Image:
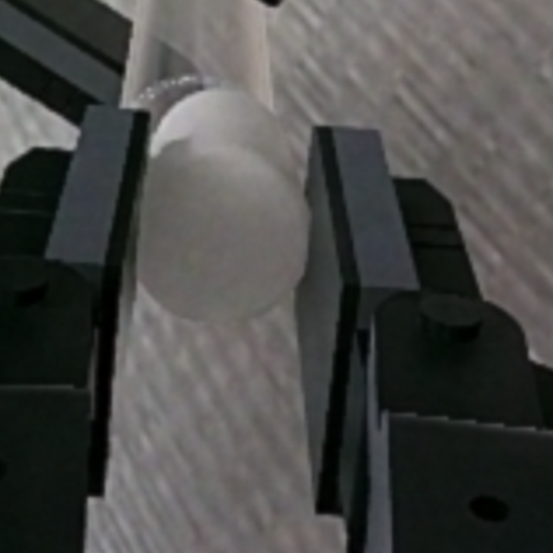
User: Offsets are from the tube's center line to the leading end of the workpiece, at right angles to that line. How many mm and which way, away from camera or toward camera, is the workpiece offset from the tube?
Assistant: 0.9 mm toward the camera.
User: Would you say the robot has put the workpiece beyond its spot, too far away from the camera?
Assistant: No
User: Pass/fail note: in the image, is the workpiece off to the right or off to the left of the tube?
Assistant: Off to the right
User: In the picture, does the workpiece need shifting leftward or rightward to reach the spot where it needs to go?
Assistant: It needs shifting leftward.
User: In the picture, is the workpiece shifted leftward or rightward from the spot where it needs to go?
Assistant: It's shifted rightward.
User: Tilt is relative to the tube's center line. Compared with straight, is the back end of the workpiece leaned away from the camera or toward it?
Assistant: Toward the camera
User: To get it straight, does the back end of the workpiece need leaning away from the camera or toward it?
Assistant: Away from the camera
